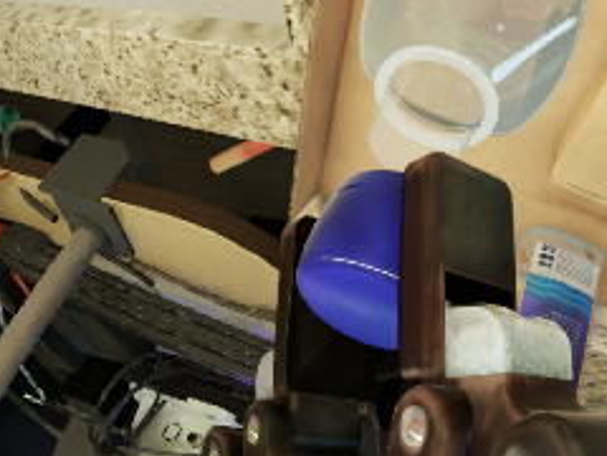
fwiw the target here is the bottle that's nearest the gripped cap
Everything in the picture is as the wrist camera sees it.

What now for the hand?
Move the gripped cap 4.9 mm left and 7.0 mm farther from the camera. Then push it straight on.
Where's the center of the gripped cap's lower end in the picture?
(405, 221)
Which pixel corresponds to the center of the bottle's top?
(413, 148)
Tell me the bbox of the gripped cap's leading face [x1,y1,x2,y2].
[336, 166, 478, 268]
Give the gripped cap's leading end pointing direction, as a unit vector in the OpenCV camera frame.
[0.32, -0.70, 0.64]
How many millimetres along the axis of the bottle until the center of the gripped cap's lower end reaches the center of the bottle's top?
26.0 mm
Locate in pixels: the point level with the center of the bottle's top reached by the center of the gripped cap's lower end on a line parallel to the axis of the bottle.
(441, 137)
